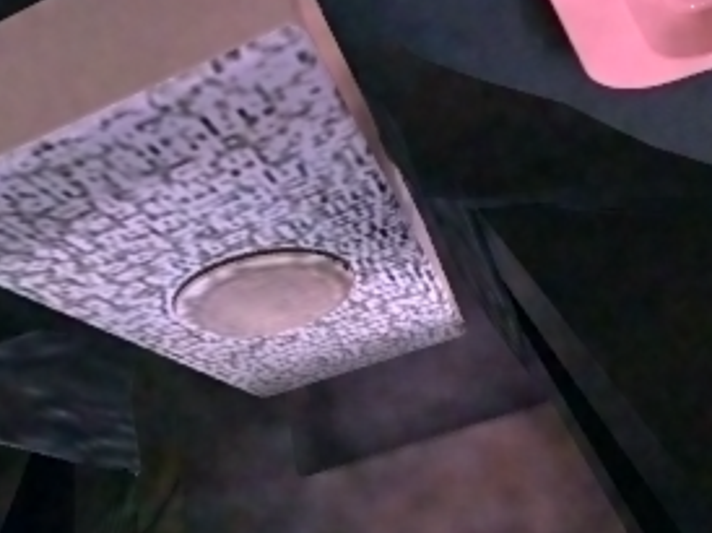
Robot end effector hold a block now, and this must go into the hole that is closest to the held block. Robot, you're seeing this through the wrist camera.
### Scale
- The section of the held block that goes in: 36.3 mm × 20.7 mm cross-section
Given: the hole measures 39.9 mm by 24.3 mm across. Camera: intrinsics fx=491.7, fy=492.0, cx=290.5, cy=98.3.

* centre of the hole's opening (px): (393, 354)
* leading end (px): (346, 306)
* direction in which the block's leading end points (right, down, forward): [0.39, 0.61, 0.69]
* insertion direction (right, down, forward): [0.40, 0.61, 0.69]
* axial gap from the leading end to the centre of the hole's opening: 1.4 mm
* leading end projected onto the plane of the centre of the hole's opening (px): (348, 308)
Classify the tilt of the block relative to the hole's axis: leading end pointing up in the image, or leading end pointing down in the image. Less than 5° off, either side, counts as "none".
none
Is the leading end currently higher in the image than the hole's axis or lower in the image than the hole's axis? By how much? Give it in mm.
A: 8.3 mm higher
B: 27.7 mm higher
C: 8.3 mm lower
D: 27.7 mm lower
A
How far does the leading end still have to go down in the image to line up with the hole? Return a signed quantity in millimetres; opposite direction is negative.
8.3
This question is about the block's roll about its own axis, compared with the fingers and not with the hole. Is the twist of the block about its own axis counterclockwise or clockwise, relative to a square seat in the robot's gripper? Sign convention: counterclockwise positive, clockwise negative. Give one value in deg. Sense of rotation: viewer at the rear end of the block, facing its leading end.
-2
